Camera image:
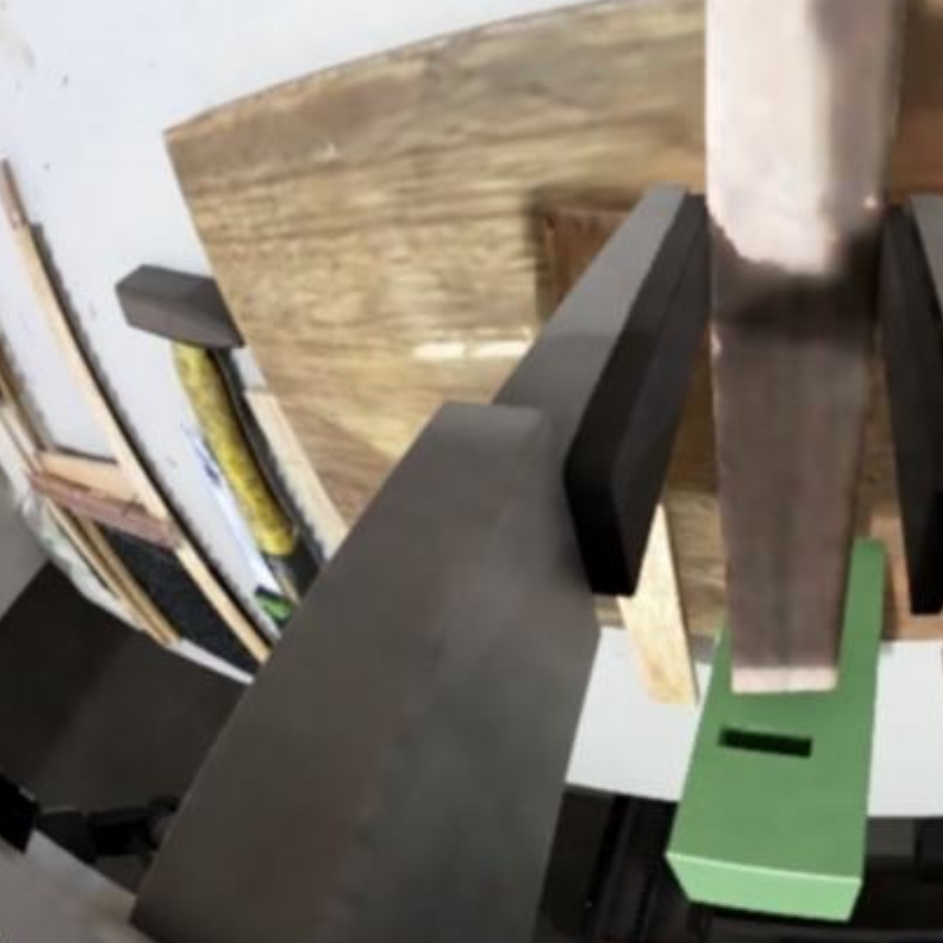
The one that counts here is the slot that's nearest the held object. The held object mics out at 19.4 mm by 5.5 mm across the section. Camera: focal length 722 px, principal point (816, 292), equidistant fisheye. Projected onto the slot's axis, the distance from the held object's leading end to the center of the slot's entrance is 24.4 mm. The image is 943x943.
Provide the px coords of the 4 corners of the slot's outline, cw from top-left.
(721, 721), (813, 733), (810, 758), (716, 745)
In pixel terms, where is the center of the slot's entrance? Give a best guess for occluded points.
(765, 740)
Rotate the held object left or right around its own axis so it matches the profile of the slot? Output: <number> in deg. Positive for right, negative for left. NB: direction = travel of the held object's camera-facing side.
-11
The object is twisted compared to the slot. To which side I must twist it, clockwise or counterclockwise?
Clockwise
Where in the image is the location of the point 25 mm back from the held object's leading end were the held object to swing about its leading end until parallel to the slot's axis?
(783, 607)
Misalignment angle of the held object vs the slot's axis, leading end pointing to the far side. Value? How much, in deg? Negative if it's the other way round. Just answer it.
-1
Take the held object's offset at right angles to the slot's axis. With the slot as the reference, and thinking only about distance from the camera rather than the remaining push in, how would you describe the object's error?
Further from the camera than the target
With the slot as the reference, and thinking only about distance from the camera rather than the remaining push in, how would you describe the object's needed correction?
Closer to the camera
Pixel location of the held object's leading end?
(784, 680)
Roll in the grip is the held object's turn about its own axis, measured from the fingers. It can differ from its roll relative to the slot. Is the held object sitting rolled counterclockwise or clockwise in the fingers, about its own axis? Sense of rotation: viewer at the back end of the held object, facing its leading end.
Counterclockwise
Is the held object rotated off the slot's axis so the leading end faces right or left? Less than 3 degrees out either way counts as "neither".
neither
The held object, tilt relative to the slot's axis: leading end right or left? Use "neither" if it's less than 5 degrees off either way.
neither
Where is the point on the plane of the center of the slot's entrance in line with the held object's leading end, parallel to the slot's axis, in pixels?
(784, 732)
